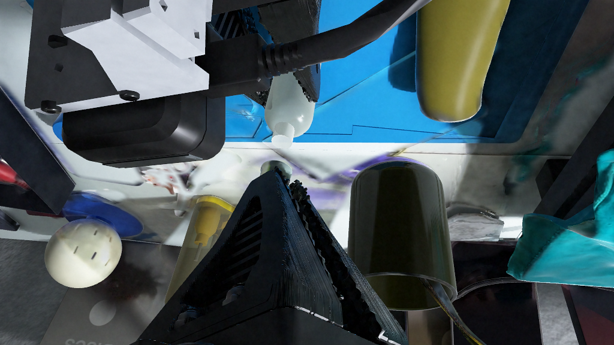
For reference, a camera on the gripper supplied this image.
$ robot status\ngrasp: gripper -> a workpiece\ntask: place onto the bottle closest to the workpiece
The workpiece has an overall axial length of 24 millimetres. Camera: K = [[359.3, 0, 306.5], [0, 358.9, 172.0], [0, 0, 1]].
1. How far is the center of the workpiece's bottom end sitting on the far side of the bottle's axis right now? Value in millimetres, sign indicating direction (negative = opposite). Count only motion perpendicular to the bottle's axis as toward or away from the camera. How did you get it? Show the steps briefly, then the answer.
Leading end at (276, 170), bottle at (281, 142)
Gap along the axis ≈ 21.9 mm
Pushed straight on, it lands at (283, 135)
Its miss has a component of 6.9 px nearer to the camera
Scale that way ≈ 1.29 px/mm
Offset = 6.9 / 1.29 = 5.3 mm
Final answer: -5.3

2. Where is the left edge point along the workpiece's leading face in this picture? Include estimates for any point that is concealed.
(260, 166)

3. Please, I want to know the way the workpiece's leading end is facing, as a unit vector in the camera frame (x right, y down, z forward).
[0.12, -0.80, 0.59]

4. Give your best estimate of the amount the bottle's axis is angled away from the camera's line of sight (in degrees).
50
